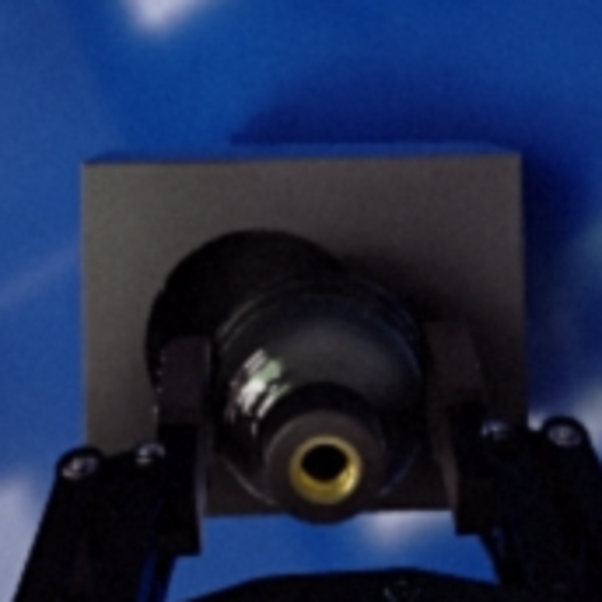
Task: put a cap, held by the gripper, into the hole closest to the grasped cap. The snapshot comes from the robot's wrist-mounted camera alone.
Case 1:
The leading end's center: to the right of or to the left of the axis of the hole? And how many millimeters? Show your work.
Leading end at x=316, y=373, hole at x=259, y=344
Gap along the axis ≈ 4.2 mm
Pushed straight in, it lands at x=316, y=365
Its miss has a component of 57.0 px to the right
Scale that way ≈ 5.13 px/mm
Offset = 57.0 / 5.13 = 11.1 mm
Answer: right, 11.1 mm
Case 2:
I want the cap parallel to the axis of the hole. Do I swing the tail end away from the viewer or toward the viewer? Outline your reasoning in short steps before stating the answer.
If it were straight, the cap would be seen about 18° from end-on
It's seen about 27° from end-on
Its tail end leans 27 - 18 = 9° away from the viewer, so its leading end points toward the viewer
Answer: toward
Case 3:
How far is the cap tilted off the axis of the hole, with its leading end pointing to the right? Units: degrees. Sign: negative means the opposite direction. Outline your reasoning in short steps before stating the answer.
Leading end at x=316, y=373
30 mm back along its center line: x=324, y=465
If it were straight, that would be at x=321, y=435
The difference has a component of 3.5 px to the right
At about 6.36 px/mm, that's 3.5 / 6.36 = 0.6 mm
Its tail end leans asin(0.6 / 30) = 1° that way, so its leading end points to the left
Answer: -1
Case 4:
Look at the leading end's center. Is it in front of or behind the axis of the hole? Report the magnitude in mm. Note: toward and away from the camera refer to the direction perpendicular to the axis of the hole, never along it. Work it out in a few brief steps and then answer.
Leading end at x=316, y=373, hole at x=259, y=344
Gap along the axis ≈ 4.2 mm
Pushed straight in, it lands at x=316, y=365
Its miss has a component of 21.1 px away from the viewer
Scale that way ≈ 5.2 px/mm
Offset = 21.1 / 5.2 = 4.1 mm
Answer: behind, 4.1 mm
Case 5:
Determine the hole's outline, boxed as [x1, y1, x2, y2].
[145, 229, 373, 460]
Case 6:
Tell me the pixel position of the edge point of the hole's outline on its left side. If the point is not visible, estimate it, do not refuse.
x=144, y=343
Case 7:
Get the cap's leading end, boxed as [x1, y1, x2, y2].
[207, 268, 424, 474]
